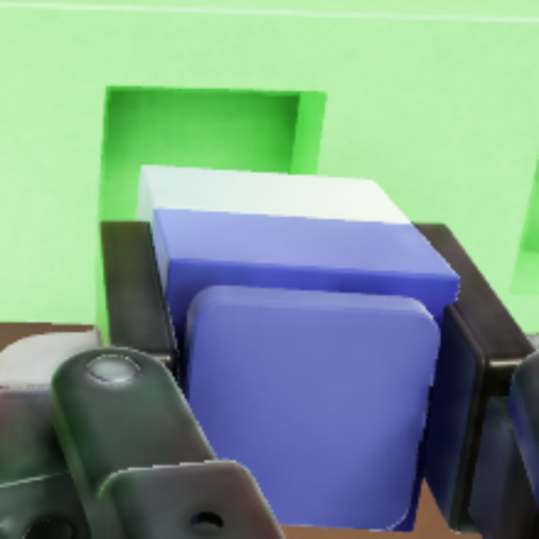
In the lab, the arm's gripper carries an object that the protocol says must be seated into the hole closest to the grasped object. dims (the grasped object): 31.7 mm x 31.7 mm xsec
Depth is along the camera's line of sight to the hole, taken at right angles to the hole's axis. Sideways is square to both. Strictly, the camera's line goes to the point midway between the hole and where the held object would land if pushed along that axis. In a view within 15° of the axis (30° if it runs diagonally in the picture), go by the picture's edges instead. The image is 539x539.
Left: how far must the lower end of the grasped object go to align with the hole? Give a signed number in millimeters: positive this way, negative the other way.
+0.7

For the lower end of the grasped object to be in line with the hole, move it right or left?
Left

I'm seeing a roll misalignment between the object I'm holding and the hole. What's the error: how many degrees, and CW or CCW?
2° CW

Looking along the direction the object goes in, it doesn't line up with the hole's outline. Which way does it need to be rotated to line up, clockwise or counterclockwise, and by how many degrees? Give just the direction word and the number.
counterclockwise 2

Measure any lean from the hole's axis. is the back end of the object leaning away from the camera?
no

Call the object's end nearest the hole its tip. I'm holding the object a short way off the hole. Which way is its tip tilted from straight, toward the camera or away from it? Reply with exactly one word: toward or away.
away

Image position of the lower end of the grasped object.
(243, 281)

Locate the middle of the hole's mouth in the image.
(206, 191)

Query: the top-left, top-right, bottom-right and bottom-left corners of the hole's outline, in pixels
(105, 85), (327, 91), (300, 290), (93, 285)

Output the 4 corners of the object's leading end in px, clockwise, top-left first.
(140, 163), (374, 179), (340, 392), (119, 378)

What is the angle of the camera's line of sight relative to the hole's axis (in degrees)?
24

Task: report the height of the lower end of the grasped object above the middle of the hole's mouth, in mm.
32.5

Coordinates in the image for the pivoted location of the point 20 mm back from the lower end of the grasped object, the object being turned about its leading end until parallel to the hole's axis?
(268, 352)

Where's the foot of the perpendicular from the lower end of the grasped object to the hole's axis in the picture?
(238, 282)

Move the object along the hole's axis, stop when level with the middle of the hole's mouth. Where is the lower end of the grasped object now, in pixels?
(211, 191)
